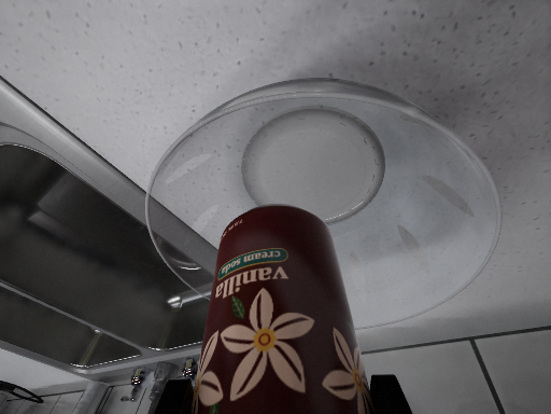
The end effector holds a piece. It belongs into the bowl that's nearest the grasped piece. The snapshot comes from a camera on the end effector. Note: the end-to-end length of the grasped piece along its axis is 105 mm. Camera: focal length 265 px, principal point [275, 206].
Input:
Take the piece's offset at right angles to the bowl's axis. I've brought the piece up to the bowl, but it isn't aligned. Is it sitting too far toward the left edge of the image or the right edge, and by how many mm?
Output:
The left edge, 18.9 mm
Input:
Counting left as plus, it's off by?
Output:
18.9 mm
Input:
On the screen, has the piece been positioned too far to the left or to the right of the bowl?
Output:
It has been positioned too far to the left.
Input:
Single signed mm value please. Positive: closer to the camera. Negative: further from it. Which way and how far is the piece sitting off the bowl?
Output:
26.3
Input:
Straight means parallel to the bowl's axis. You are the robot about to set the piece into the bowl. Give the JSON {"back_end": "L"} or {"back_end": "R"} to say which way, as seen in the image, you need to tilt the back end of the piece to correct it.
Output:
{"back_end": "L"}
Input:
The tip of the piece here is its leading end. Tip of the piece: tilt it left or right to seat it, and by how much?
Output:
Right by 7.7°
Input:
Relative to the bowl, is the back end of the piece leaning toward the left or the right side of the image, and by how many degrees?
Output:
Toward the right side, 7.7 degrees
